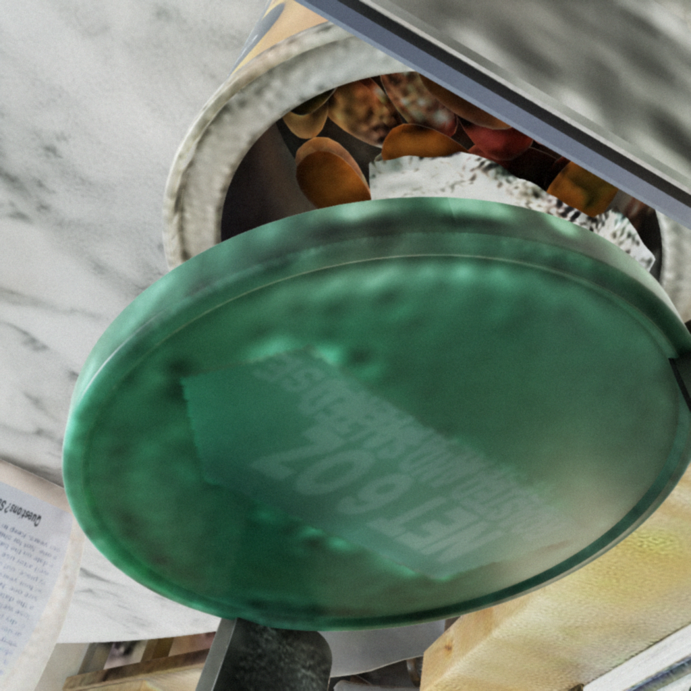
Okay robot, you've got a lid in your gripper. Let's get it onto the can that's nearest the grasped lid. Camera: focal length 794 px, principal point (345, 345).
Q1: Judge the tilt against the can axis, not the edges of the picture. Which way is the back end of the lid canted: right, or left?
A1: It's canted right.
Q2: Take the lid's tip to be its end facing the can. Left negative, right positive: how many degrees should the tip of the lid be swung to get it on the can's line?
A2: 15°
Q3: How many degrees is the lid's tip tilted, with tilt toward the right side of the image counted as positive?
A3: -15°
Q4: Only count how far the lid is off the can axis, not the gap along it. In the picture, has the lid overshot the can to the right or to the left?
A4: It has overshot to the left.
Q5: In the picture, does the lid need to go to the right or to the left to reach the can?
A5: It needs to go to the right.
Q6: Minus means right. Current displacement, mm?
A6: 2.5 mm
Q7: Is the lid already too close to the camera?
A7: No
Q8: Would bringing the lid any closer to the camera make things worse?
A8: No
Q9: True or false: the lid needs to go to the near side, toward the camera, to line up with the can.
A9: True
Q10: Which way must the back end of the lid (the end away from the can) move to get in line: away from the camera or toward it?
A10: Away from the camera
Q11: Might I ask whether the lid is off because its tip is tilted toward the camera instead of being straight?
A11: No
